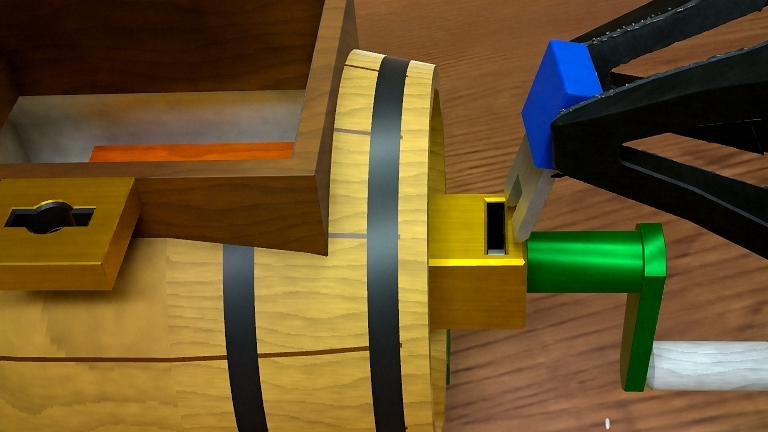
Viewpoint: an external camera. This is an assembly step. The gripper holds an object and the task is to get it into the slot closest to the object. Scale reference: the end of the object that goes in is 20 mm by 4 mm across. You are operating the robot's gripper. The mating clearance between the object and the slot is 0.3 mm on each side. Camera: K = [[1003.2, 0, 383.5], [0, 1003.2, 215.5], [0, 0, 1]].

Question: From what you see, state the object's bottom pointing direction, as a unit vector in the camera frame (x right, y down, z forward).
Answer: [-0.22, 0.71, 0.67]
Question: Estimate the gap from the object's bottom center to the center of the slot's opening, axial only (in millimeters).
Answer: 2.4
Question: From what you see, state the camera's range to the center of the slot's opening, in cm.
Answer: 27.4 cm
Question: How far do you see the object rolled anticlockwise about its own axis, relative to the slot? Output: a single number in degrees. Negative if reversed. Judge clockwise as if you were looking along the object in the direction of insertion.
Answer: +7
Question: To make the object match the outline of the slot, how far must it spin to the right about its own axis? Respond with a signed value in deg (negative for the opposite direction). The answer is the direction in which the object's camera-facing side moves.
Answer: -7
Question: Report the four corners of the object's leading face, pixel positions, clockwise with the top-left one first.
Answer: [502, 194], [512, 195], [523, 244], [512, 243]
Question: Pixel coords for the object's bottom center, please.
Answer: [512, 219]
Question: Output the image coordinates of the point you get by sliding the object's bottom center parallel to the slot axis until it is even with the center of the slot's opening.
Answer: [512, 225]
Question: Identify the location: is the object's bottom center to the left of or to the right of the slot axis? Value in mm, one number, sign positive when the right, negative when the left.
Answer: +4.5
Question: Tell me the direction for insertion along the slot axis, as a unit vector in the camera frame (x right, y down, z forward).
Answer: [0.08, 0.73, 0.68]
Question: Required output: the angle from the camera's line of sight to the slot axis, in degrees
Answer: 46
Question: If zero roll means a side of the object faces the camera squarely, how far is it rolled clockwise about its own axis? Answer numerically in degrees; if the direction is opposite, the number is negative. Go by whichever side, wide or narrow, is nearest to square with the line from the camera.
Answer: -24
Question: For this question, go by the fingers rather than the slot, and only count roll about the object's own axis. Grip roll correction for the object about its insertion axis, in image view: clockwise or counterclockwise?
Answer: clockwise
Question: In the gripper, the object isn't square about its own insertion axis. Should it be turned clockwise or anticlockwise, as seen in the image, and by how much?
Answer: clockwise, 10°
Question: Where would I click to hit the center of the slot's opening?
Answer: [495, 225]
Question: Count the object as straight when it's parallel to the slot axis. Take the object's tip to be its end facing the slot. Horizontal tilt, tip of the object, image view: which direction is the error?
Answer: Left
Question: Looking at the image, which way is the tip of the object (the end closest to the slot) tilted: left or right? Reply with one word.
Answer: left
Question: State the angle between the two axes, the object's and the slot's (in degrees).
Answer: 17
